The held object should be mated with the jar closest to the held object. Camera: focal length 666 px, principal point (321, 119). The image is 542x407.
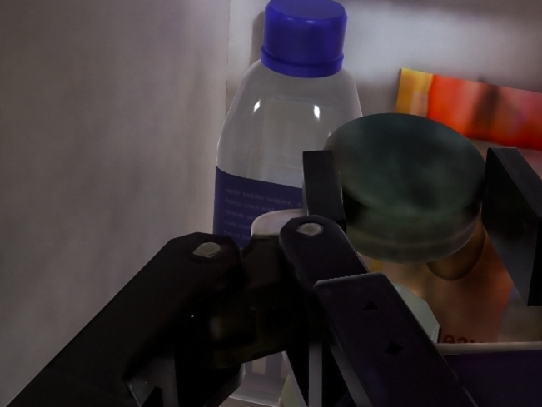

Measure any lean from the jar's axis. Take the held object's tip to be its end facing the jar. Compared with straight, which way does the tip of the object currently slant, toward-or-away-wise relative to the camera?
Away from the camera
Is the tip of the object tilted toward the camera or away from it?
away
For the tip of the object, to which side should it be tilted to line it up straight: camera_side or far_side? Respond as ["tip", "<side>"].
["tip", "camera_side"]
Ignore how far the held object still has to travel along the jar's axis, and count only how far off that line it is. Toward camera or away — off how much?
1.0 mm toward the camera.
